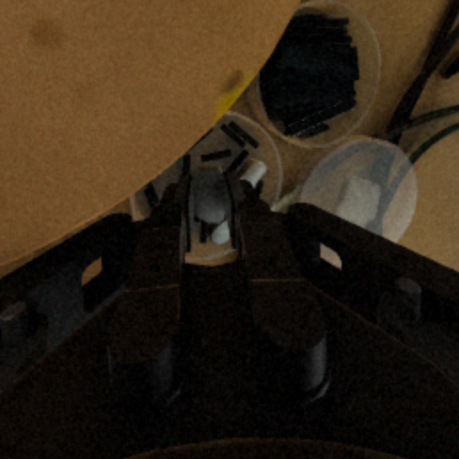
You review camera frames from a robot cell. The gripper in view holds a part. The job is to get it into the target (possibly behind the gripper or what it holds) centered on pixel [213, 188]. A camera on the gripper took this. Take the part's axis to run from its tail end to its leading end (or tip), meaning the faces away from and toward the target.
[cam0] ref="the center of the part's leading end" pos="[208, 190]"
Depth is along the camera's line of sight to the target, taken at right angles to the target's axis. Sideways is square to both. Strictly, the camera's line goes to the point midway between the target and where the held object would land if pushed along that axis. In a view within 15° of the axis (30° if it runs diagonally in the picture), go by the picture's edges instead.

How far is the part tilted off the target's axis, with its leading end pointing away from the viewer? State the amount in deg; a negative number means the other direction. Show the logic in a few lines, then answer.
Leading end at [208, 190]
10 mm back along its center line: [208, 198]
If it were straight, that would be at [213, 199]
The difference has a component of 3.5 px toward the viewer
At about 1.65 px/mm, that's 3.5 / 1.65 = 2.1 mm
Its tail end leans asin(2.1 / 10) = 12° that way, so its leading end points away from the viewer
Final answer: 12

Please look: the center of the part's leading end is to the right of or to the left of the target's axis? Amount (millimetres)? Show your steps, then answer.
Leading end at [208, 190], target at [213, 188]
Gap along the axis ≈ 3.4 mm
Pushed straight in, it lands at [206, 188]
Its miss has a component of 5.1 px to the left
Scale that way ≈ 1.78 px/mm
Offset = 5.1 / 1.78 = 2.9 mm
Final answer: left, 2.9 mm

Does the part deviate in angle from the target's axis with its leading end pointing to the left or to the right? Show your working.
Leading end at [208, 190]
10 mm back along its center line: [208, 198]
If it were straight, that would be at [213, 199]
The difference has a component of 3.7 px to the left
At about 1.95 px/mm, that's 3.7 / 1.95 = 1.9 mm
Its tail end leans asin(1.9 / 10) = 11° that way, so its leading end points to the right
Final answer: right
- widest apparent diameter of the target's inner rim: 156 px
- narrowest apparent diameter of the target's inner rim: 133 px
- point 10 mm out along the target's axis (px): [218, 197]
